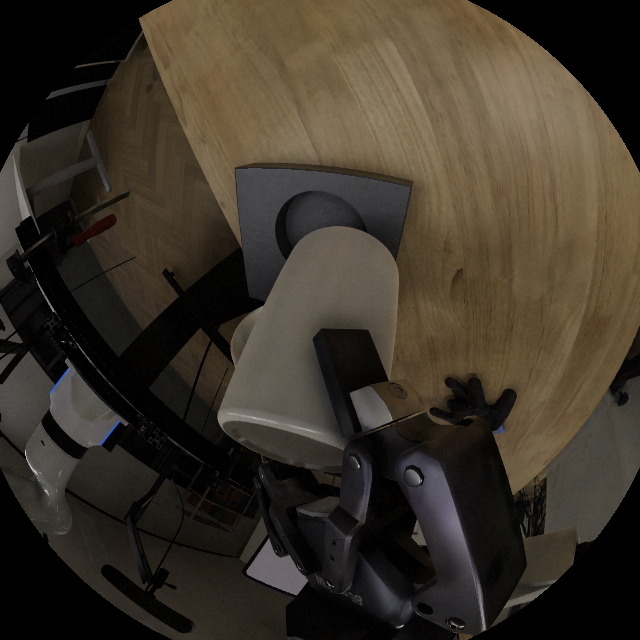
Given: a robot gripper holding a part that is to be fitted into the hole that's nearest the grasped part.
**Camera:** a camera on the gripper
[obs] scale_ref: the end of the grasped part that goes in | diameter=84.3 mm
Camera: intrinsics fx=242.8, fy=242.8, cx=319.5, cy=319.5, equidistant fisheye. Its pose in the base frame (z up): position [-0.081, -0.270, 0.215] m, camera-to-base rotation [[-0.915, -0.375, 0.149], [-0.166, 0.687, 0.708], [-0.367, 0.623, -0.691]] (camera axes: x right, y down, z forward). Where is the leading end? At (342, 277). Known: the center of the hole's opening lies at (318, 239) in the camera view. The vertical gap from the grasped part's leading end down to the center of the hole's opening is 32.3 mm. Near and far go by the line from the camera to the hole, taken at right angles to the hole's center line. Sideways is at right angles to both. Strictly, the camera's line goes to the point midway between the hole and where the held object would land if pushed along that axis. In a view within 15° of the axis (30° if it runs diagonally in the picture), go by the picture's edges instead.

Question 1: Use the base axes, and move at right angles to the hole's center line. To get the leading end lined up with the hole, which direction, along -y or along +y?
-y
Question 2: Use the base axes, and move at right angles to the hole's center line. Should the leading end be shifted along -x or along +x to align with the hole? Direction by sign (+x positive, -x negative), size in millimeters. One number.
33.5
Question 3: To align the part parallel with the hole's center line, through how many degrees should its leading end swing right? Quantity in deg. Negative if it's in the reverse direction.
8
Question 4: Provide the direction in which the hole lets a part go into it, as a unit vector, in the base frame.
[0.00, 0.00, -1.00]
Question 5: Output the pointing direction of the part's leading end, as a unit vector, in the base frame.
[0.15, -0.01, -0.99]
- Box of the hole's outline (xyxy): [275, 190, 368, 282]
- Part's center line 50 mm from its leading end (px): (329, 323)
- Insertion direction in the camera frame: [0.37, -0.62, 0.69]
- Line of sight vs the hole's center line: 31°
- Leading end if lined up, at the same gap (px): (303, 254)
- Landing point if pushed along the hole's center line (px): (353, 259)
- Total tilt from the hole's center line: 9°
